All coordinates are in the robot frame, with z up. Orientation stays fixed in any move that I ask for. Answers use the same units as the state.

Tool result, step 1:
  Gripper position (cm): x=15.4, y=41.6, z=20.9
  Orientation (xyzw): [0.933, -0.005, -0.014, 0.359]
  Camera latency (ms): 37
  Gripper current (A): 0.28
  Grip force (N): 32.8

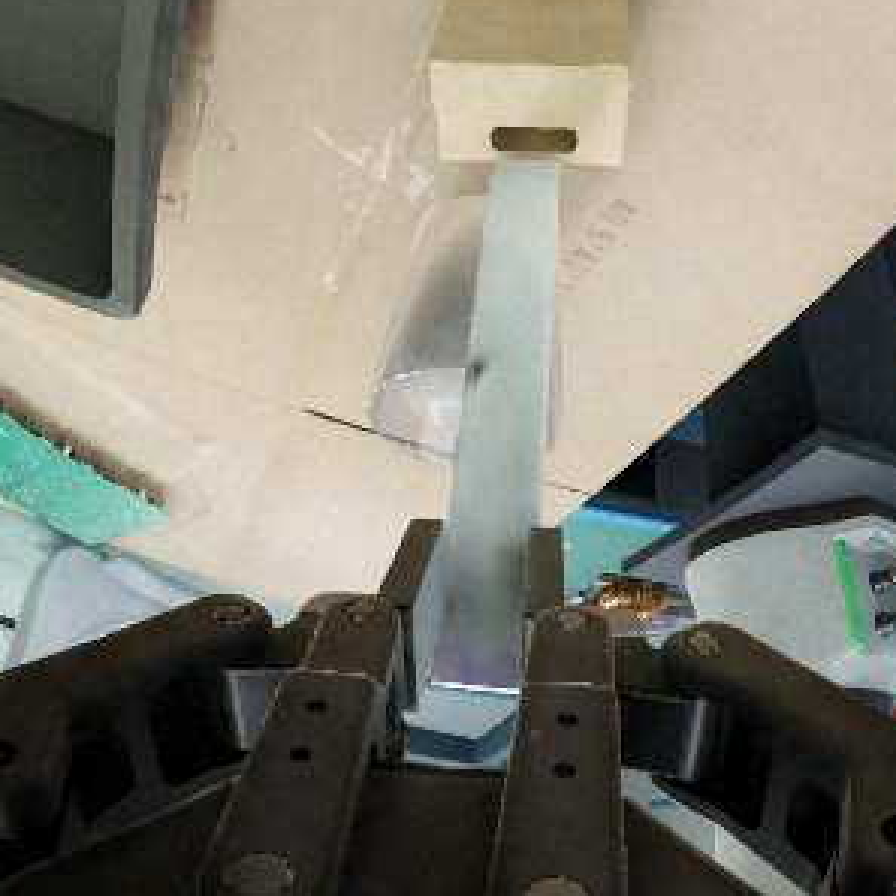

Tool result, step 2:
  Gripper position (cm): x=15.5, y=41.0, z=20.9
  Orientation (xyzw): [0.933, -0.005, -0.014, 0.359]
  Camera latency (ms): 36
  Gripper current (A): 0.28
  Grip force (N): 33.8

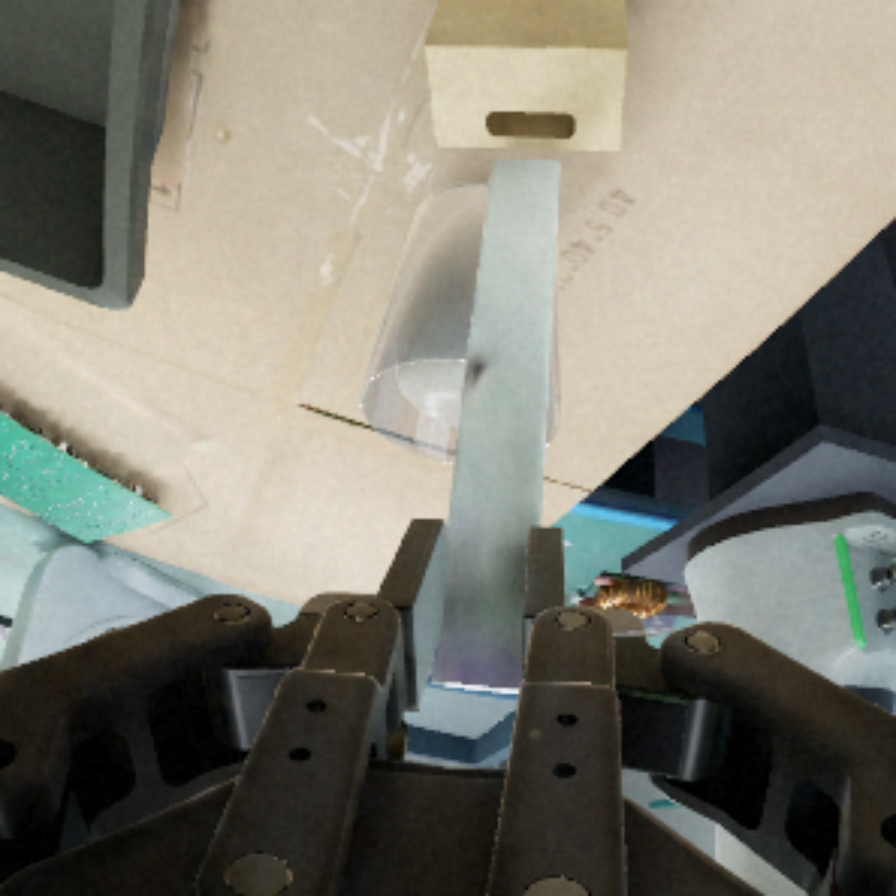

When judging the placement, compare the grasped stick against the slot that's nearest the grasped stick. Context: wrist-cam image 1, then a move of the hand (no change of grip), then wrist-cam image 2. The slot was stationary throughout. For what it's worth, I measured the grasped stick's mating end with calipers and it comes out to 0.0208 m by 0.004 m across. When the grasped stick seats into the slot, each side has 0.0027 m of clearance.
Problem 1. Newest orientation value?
[0.933, -0.005, -0.014, 0.359]
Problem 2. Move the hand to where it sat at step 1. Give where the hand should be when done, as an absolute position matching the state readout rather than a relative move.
x=15.4, y=41.6, z=20.9
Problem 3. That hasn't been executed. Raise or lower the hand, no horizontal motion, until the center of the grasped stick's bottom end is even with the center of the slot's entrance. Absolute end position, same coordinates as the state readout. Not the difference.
x=15.5, y=41.0, z=20.7
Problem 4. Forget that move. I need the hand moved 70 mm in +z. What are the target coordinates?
x=15.5, y=41.0, z=27.9
